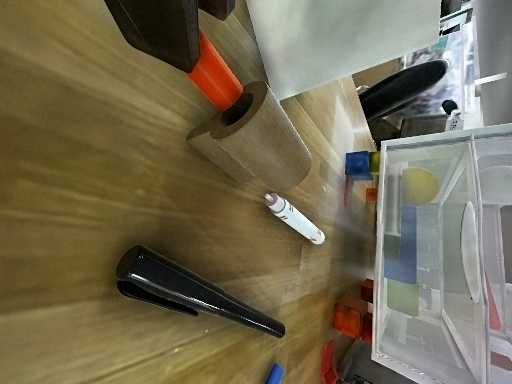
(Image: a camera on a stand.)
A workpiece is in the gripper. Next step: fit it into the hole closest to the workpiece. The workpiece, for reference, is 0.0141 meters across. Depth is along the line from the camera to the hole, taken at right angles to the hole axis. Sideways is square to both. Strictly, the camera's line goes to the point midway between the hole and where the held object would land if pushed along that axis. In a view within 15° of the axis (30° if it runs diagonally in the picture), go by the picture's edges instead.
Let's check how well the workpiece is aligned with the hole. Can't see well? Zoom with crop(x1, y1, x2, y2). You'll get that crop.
crop(190, 60, 290, 160)
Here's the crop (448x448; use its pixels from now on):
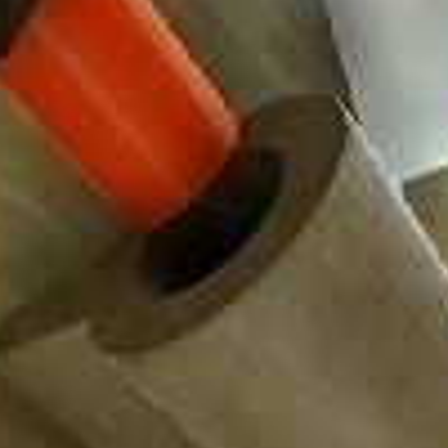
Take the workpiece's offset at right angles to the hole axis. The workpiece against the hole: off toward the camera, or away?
away
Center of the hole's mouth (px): (206, 221)
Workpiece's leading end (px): (182, 175)
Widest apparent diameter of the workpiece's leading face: 148 px
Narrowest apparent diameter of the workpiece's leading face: 52 px
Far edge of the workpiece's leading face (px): (166, 156)
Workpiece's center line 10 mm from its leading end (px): (108, 85)
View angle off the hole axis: 67.6°
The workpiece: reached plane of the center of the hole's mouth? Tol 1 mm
Yes
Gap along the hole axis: 0 mm
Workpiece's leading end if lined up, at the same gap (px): (205, 220)
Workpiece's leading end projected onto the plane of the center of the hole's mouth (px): (183, 176)
